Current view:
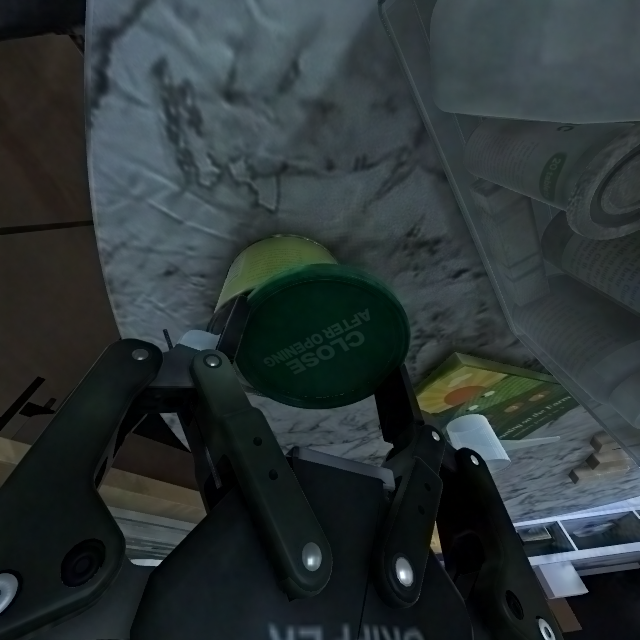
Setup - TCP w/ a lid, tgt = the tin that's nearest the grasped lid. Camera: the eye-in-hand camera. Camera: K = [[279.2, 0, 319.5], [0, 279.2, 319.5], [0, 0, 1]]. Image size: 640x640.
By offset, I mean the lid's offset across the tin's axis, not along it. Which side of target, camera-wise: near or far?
Near.
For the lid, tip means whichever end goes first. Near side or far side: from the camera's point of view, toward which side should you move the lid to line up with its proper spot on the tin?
Far side
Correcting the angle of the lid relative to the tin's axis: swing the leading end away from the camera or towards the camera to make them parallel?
Towards
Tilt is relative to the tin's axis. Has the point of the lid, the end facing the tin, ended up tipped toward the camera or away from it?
Away from it
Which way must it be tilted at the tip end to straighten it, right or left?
left
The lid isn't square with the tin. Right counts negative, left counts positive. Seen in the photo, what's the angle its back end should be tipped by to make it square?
-2.9°
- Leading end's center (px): (321, 343)
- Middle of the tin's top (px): (286, 351)
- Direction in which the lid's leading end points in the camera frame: [-0.04, -0.57, 0.82]
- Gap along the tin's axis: 0.6 cm
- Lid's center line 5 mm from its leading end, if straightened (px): (322, 350)
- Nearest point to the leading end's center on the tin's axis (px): (286, 359)
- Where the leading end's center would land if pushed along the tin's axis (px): (320, 335)
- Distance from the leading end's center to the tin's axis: 2.1 cm
